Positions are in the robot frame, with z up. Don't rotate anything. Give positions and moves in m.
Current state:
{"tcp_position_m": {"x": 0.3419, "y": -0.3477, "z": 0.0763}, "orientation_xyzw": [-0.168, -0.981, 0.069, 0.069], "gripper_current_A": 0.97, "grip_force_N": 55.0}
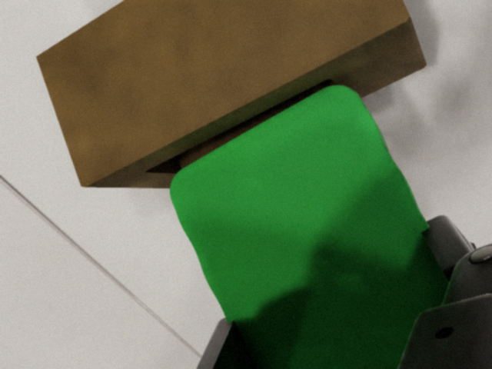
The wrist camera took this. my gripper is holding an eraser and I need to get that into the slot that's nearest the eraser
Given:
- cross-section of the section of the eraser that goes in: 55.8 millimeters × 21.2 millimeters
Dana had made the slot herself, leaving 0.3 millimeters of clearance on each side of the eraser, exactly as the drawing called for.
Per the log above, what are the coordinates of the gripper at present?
{"x": 0.3419, "y": -0.3477, "z": 0.0763}
